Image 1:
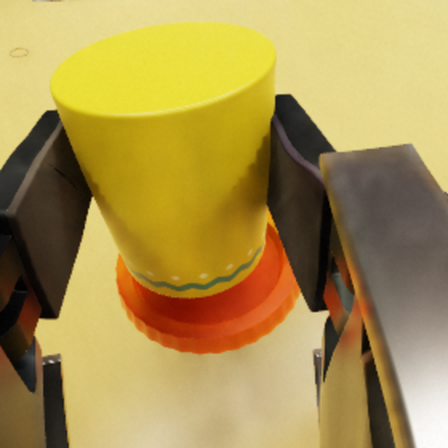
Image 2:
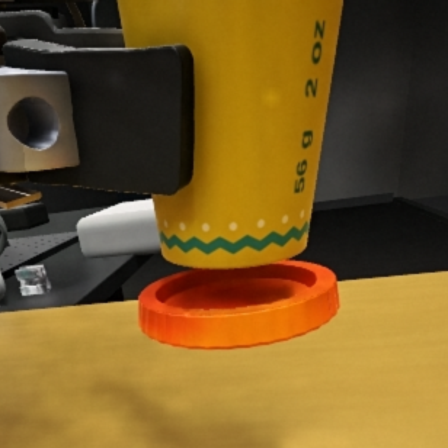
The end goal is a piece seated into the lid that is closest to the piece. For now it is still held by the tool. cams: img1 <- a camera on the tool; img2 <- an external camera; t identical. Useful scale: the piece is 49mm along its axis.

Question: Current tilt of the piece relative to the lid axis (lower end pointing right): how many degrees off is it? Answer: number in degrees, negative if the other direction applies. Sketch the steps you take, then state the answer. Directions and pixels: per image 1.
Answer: Lower end at (193, 242)
30 mm back along its center line: (175, 143)
If it were straight, that would be at (171, 149)
The difference has a component of 5.3 px right
At about 4.98 px/mm, that's 5.3 / 4.98 = 1.1 mm
Its top leans asin(1.1 / 30) = 2° that way, so its lower end points left
Answer: -2
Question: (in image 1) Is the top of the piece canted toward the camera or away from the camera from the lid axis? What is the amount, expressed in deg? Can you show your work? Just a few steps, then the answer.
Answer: If it were straight, the piece would be seen about 39° from end-on
It's seen about 43° from end-on
Its top leans 43 - 39 = 4° away from the camera, so its lower end points toward the camera
Answer: away, 4 deg
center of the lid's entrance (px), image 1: (206, 257)
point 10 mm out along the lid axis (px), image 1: (200, 233)
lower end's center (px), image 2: (232, 248)
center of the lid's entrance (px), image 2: (233, 283)
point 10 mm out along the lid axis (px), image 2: (230, 240)
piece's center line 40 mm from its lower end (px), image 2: (229, 34)
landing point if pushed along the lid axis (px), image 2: (235, 280)
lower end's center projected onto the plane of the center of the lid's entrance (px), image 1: (198, 260)
